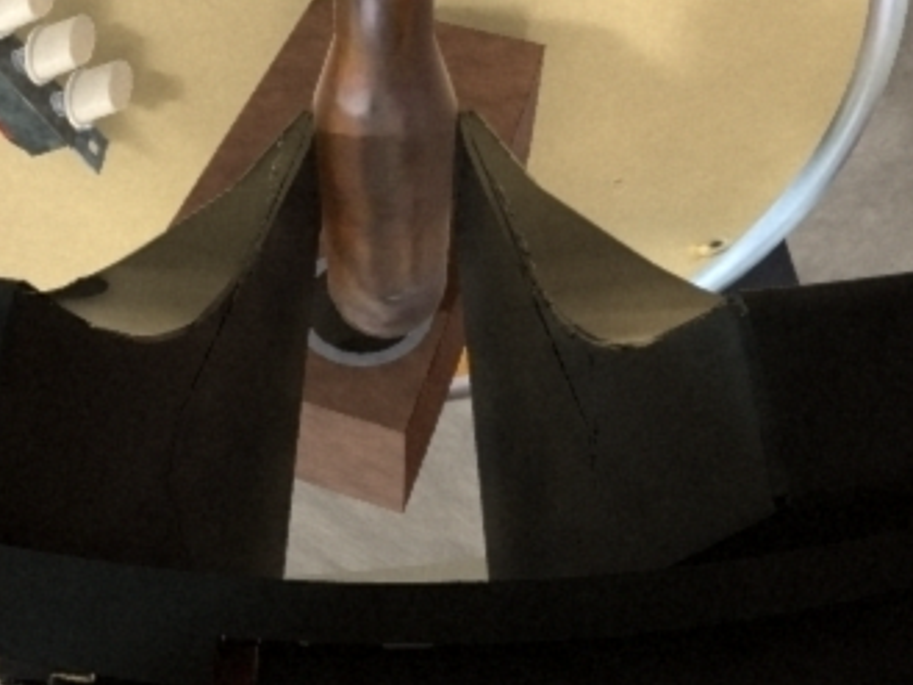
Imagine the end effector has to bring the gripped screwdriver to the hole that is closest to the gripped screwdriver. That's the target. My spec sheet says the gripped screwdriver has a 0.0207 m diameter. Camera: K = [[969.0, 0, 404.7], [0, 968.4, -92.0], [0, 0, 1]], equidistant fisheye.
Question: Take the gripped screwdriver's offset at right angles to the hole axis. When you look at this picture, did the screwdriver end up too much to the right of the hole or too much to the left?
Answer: right

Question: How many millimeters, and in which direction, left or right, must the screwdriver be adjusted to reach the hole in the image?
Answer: 4.5 mm, left

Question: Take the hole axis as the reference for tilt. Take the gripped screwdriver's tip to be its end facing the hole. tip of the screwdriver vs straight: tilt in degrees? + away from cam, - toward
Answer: -2°

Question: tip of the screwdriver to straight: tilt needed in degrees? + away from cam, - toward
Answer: +2°

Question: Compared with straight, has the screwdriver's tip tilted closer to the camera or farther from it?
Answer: Closer to the camera.

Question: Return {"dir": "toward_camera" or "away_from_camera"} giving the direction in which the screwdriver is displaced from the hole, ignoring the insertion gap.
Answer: {"dir": "toward_camera"}

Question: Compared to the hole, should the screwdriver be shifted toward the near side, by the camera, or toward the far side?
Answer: Toward the far side, 2.1 mm.
